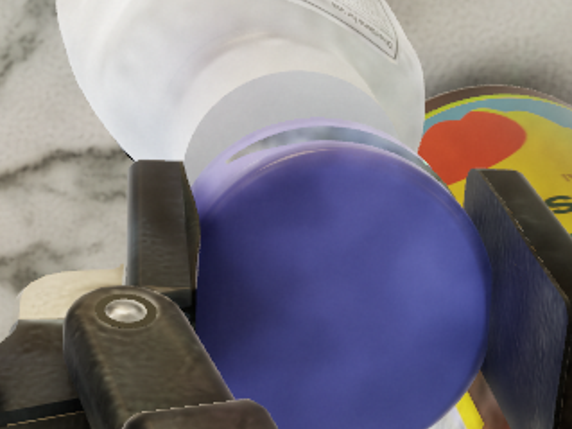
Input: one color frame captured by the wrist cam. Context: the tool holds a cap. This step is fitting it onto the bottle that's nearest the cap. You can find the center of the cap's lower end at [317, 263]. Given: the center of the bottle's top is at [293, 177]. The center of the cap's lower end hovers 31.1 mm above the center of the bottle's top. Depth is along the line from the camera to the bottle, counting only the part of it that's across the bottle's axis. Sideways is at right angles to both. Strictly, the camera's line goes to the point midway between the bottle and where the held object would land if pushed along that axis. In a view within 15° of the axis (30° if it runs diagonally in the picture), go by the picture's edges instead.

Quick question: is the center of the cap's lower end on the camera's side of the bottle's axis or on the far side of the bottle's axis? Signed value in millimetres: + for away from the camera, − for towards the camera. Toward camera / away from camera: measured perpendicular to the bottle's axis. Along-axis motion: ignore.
-2.9
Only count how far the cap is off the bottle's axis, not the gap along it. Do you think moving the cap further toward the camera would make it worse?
Yes
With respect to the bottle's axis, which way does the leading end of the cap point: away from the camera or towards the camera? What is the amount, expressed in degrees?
Away, 7 degrees
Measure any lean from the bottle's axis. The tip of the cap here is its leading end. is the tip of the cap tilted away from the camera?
yes
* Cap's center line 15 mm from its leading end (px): [337, 311]
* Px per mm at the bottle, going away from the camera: 5.9
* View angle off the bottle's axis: 27 degrees
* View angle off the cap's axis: 23 degrees
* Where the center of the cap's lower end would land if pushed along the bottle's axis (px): [277, 165]
